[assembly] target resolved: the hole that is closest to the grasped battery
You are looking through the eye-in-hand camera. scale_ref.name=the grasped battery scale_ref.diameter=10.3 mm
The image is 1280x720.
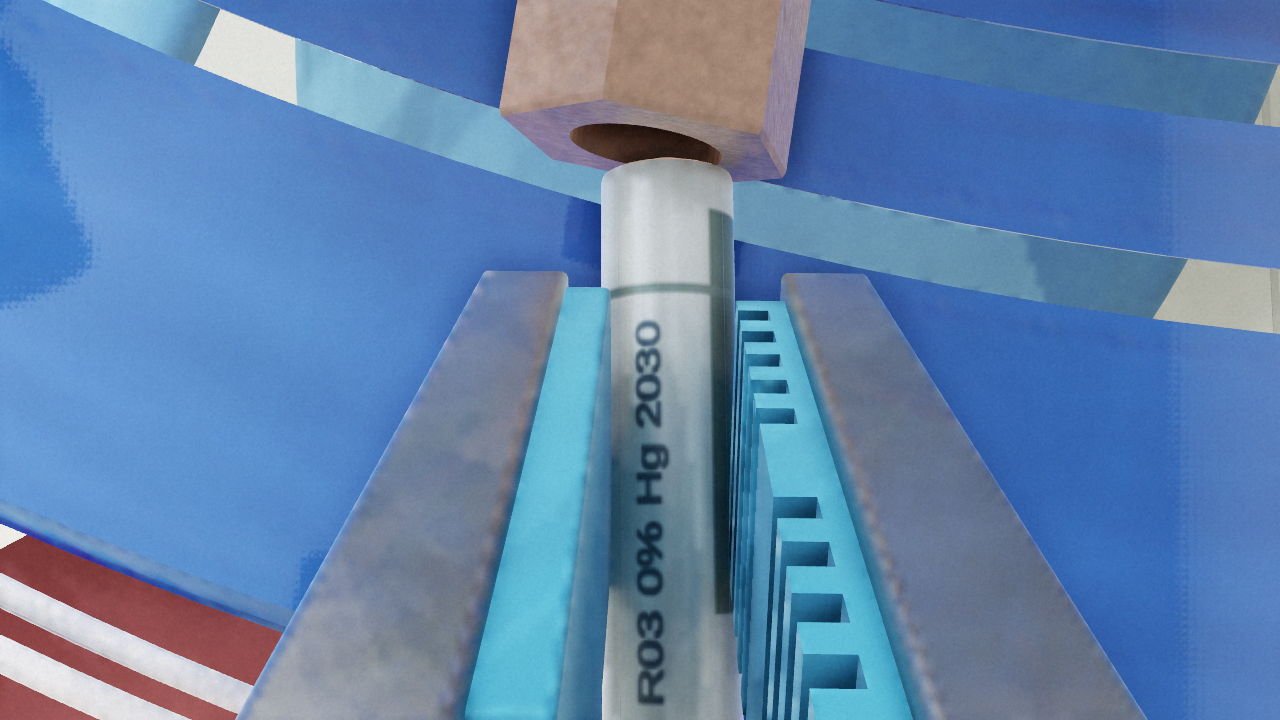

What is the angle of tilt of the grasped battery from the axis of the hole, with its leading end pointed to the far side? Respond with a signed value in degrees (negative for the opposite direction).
4
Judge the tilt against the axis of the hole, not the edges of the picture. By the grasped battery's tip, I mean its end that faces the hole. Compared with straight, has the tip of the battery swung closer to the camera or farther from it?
farther
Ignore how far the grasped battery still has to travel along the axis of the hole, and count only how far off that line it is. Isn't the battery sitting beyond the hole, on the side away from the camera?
Yes
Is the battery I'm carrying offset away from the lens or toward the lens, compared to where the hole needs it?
It's offset away from the lens.
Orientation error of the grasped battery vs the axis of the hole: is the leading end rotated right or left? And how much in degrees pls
left, 9°
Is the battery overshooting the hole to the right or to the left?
right
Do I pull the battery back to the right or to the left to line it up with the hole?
left
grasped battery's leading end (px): (666, 163)
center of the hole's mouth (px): (645, 148)
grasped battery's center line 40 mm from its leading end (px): (672, 689)
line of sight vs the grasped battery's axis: 72°
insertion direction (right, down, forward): [0.15, -0.98, 0.08]
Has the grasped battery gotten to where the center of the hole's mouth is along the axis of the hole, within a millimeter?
yes
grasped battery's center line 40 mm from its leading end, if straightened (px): (587, 677)
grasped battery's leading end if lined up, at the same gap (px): (644, 154)
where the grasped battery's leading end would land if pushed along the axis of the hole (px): (667, 157)
